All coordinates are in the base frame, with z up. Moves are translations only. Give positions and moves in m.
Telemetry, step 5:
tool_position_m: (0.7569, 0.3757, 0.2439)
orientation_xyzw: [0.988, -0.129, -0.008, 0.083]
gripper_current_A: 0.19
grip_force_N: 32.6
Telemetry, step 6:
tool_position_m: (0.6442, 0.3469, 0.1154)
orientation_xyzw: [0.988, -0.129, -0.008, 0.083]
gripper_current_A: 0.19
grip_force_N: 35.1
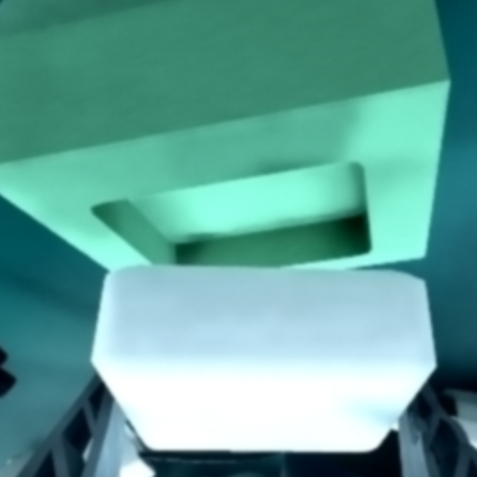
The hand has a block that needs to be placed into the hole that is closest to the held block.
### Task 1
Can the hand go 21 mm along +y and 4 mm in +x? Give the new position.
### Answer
(0.6482, 0.3679, 0.1154)
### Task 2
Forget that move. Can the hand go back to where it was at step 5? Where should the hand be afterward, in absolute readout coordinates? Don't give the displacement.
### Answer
(0.7569, 0.3757, 0.2439)
